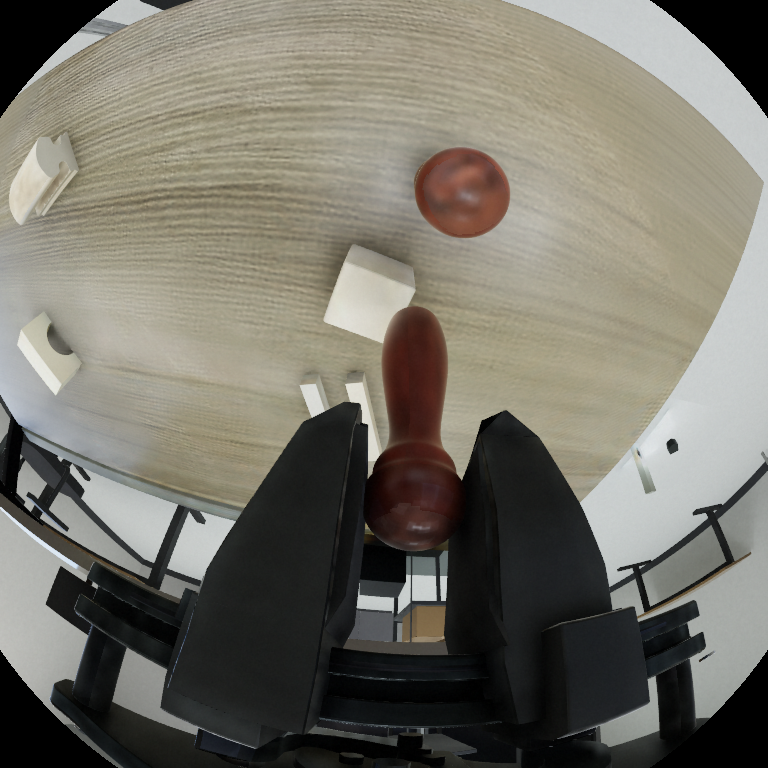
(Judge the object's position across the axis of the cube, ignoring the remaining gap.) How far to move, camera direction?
4.4 mm away from the camera.
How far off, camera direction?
4.4 mm too close to the camera.
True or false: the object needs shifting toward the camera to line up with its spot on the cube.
False
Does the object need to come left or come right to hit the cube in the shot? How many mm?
Left, 17.4 mm
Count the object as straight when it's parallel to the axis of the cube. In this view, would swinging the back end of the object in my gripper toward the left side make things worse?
Yes
